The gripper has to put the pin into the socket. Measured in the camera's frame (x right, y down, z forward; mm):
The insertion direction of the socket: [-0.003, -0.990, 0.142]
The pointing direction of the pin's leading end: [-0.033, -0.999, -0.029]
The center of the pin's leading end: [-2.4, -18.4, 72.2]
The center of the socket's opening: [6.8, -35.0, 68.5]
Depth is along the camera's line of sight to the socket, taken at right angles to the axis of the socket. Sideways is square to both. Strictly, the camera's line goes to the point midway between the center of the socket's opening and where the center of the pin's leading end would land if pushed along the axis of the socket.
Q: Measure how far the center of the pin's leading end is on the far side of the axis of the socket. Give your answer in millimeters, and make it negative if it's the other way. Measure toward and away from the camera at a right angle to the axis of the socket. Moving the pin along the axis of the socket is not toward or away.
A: 5.7
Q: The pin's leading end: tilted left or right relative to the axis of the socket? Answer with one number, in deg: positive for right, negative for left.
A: -1
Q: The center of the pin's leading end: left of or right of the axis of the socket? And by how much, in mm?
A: left, 9.4 mm
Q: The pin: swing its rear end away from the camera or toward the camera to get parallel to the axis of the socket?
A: toward
